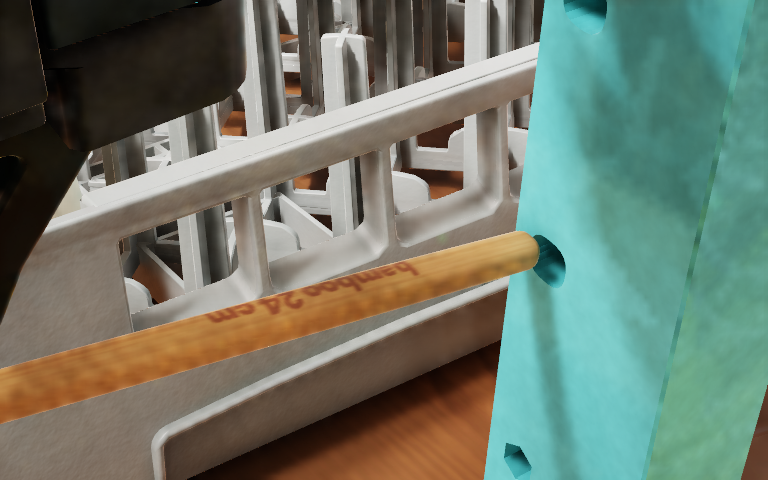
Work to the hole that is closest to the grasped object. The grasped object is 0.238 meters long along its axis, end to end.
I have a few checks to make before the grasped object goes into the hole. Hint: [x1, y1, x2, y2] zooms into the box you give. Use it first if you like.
[420, 140, 620, 340]
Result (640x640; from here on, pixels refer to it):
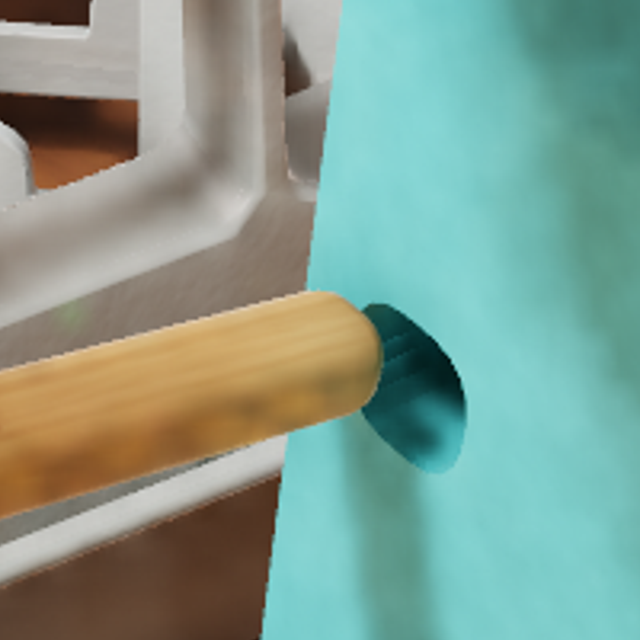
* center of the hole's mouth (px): x=406, y=388
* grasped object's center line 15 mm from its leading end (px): x=156, y=400
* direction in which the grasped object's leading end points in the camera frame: [0.79, -0.20, 0.58]
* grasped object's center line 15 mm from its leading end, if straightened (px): x=149, y=434
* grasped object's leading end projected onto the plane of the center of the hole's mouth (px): x=363, y=340
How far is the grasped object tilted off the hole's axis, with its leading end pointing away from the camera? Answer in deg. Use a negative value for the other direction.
7
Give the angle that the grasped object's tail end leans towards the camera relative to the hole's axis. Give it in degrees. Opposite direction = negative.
7
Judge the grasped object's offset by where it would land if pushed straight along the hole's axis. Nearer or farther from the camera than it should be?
farther
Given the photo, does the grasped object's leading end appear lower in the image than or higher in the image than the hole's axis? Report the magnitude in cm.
higher, 0.36 cm
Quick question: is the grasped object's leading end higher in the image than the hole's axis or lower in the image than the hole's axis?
higher
